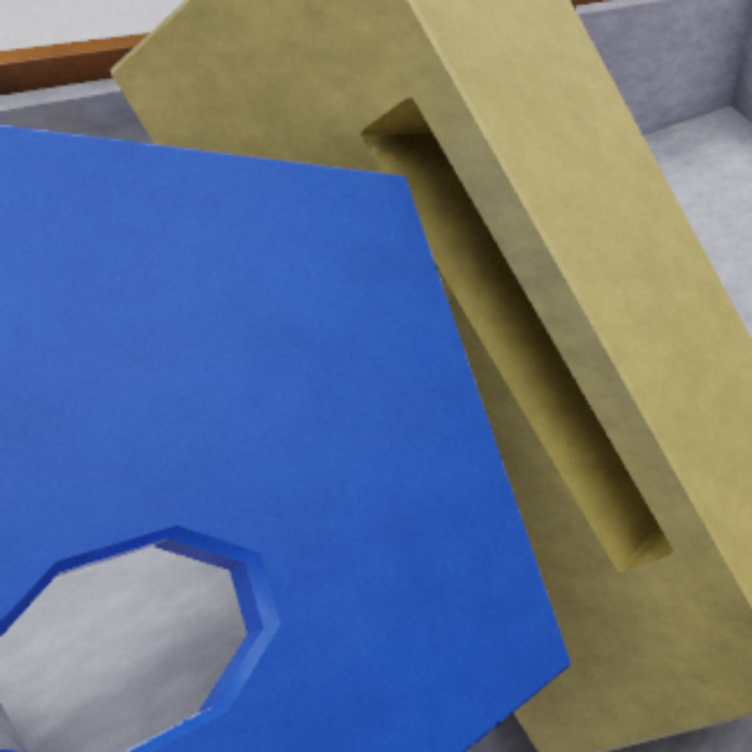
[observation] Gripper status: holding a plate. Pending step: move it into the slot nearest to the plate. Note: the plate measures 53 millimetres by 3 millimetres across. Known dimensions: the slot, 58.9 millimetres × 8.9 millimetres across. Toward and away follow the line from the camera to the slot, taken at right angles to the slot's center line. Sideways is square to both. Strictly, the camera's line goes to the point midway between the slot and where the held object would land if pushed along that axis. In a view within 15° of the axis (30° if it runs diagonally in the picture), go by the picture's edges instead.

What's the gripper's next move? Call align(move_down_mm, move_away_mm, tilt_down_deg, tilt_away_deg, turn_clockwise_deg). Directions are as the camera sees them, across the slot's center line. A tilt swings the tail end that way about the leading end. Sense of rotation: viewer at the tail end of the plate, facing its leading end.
align(-4.0, -0.4, 13, 2, 0)
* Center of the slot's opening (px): (521, 348)
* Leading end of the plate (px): (476, 413)
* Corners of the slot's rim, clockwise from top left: (358, 132), (411, 94), (675, 553), (618, 573)
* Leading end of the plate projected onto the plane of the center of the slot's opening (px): (536, 380)
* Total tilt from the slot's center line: 13 deg
